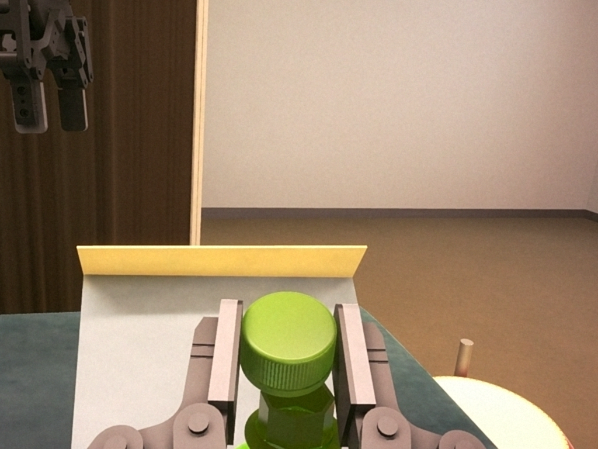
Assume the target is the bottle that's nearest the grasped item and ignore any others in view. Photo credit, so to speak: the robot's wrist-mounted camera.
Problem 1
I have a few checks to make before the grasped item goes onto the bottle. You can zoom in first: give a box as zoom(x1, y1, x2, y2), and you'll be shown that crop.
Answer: zoom(210, 269, 390, 449)
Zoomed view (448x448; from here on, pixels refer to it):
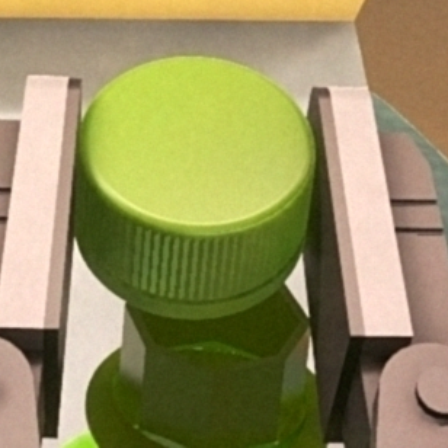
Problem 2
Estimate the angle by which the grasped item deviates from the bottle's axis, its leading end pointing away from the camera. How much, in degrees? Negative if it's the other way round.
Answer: 21
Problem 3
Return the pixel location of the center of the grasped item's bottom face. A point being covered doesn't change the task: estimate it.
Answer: (189, 219)
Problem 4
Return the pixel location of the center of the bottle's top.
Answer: (218, 313)
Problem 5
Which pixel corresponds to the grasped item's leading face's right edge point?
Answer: (305, 231)
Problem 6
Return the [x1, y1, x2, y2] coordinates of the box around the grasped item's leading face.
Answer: [73, 133, 305, 319]
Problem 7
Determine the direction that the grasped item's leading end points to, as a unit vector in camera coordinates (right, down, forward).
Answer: [-0.08, 0.80, 0.60]
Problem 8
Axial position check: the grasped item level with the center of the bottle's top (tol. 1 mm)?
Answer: No
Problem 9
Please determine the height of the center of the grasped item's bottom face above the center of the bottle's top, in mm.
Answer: 13
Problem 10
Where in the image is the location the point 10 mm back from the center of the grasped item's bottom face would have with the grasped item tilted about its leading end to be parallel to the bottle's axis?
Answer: (196, 150)
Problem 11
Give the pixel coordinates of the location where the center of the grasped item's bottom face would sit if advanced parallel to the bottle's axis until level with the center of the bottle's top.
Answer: (181, 308)
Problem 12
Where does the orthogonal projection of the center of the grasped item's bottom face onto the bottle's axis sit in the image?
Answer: (227, 224)
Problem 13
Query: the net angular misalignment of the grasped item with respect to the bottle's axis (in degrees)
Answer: 21
